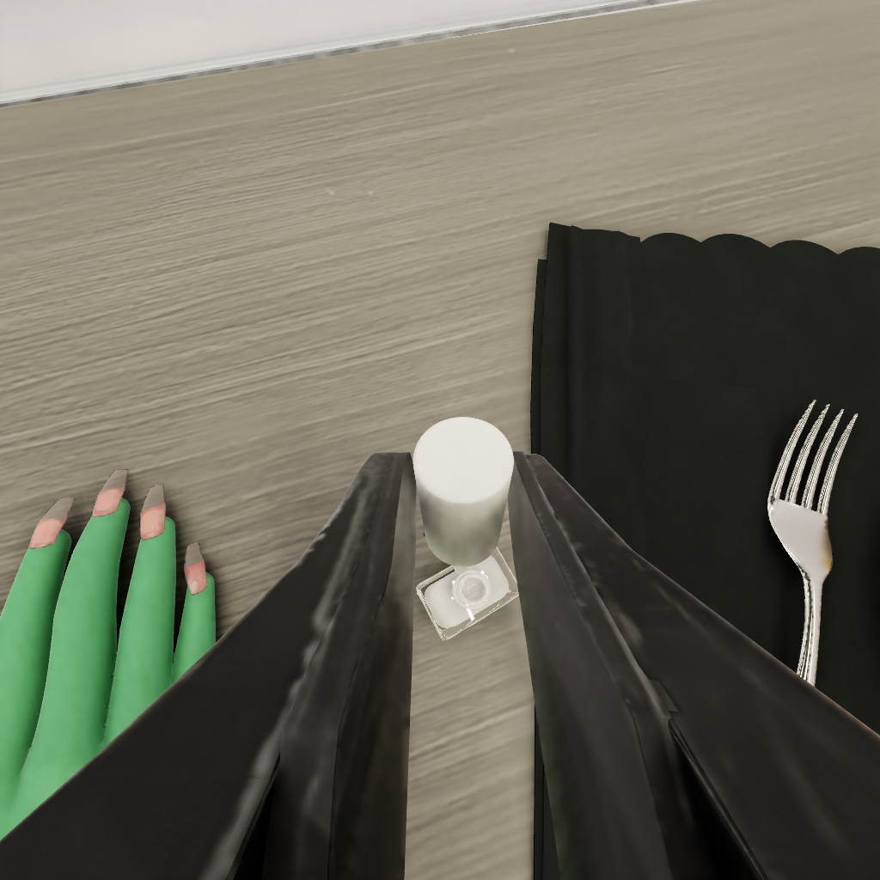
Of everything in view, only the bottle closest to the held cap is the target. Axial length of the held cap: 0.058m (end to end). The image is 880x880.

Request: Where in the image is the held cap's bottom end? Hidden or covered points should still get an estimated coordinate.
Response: (461, 569)
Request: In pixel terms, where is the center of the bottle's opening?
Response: (473, 589)
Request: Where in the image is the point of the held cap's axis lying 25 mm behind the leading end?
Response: (462, 533)
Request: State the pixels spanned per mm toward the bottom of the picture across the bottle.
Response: 3.4
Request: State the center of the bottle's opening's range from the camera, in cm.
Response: 15.2 cm
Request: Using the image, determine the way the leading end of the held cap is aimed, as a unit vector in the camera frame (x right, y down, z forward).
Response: [0.04, 0.55, 0.84]
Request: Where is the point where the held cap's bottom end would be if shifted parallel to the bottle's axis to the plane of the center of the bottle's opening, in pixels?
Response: (454, 574)
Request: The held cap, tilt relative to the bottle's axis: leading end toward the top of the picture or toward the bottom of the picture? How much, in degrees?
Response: 14° down
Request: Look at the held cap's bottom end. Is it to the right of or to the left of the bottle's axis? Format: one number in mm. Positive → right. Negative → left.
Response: -5.9
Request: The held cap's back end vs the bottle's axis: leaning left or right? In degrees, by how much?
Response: 4° left
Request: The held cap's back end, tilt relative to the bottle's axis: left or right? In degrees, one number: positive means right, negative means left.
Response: -4
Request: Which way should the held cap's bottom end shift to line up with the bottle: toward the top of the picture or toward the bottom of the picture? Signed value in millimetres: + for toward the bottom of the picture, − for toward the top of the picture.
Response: 4.3
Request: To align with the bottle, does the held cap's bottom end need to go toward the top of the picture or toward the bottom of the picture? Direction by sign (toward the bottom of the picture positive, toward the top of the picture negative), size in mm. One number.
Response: 4.3
